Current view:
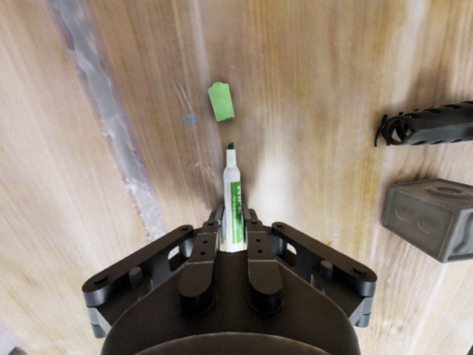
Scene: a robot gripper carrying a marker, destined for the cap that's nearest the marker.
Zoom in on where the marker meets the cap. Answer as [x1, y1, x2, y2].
[180, 90, 280, 190]
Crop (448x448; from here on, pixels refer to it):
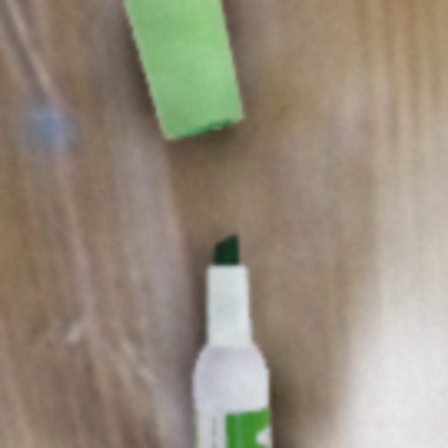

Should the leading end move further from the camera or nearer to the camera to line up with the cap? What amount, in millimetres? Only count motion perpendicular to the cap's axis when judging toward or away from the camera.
Unclear from this view: somewhere between 27.0 mm nearer and 2.0 mm further. I'd look again from closer, or from another side.

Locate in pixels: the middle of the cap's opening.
(204, 128)

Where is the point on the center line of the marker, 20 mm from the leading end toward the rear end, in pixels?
(233, 329)

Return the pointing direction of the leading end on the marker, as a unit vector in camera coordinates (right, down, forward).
[-0.03, -0.98, -0.20]

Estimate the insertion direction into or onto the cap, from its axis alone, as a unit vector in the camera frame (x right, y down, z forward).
[-0.24, -0.92, -0.30]

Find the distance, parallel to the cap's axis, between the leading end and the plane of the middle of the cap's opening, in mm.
20.6 mm

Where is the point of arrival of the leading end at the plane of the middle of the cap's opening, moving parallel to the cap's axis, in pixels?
(204, 130)

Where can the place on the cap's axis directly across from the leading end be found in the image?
(230, 235)
